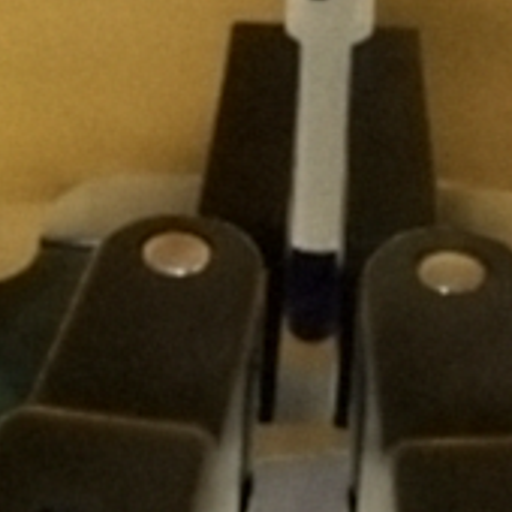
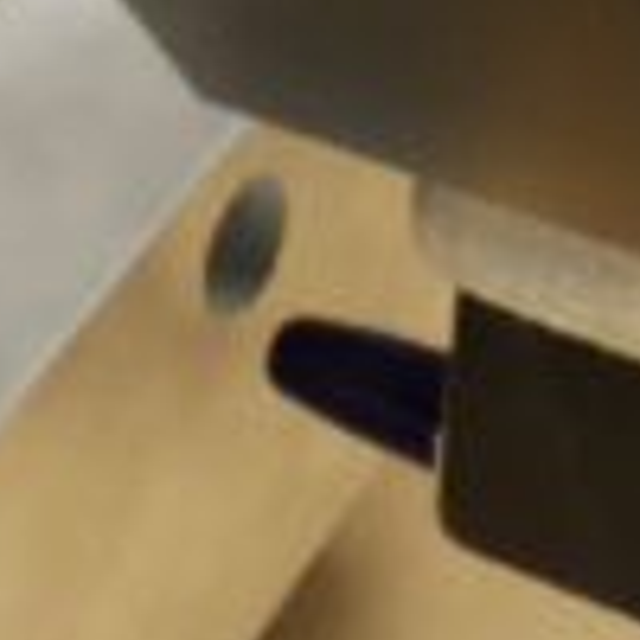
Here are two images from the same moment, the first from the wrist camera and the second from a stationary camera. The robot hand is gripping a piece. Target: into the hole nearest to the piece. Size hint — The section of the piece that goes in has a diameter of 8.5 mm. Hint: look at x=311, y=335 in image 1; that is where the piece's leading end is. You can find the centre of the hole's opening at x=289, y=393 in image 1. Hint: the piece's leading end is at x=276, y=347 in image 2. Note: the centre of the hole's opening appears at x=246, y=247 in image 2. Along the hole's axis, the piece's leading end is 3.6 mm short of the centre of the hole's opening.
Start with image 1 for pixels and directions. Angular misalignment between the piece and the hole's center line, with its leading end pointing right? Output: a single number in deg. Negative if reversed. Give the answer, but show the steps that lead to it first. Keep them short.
Leading end at x=311, y=335
30 mm back along its center line: x=326, y=107
If it were straight, that would be at x=329, y=107
The difference has a component of 2.9 px left
At about 10.08 px/mm, that's 2.9 / 10.08 = 0.3 mm
Its rear end leans asin(0.3 / 30) = 1° that way, so its leading end points right
Final answer: 1
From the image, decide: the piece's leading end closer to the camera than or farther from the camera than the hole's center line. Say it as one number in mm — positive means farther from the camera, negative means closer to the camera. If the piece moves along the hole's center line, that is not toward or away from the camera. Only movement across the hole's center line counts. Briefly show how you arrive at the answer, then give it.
Image 1: leading end at x=311, y=335, hole at x=289, y=393
Image 2: leading end at x=276, y=347, hole at x=246, y=247
Let g be the gap along the axis, d the offset away from image 1's camera, and s the offset to the right in image 1
s ≈ 1.8 mm
In image 1 it looks 6.7 mm out along the axis: 0.74 g + 0.68 d - 0.01 s = 6.7
In image 2 it looks 5.8 mm across the axis (down is positive): 0.77 d + 0.64 s = 5.8
Solving: g = 3.5 mm, d = 6.0 mm
Final answer: 6.0
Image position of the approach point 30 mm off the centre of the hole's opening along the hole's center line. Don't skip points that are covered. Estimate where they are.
x=306, y=169
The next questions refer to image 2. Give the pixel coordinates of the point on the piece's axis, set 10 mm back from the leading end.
x=399, y=396
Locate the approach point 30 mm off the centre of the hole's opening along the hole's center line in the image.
x=634, y=397
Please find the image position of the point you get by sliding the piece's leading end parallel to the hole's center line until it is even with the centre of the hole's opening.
x=232, y=329
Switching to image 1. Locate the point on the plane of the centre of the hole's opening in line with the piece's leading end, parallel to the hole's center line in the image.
x=309, y=359
